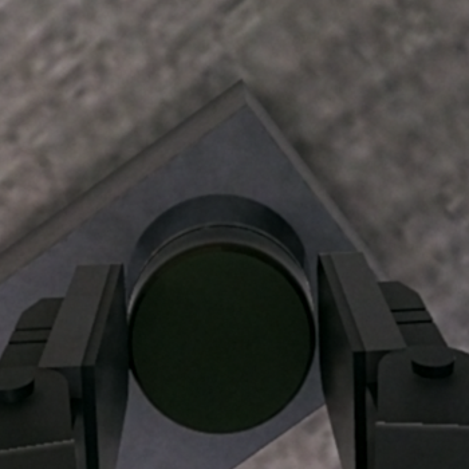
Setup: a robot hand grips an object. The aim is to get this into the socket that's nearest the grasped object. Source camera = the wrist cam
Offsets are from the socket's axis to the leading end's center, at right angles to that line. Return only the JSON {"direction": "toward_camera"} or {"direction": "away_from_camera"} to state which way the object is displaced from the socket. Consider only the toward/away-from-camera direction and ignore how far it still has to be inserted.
{"direction": "toward_camera"}

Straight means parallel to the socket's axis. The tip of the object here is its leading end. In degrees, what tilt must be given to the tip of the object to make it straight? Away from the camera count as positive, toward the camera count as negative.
-11°
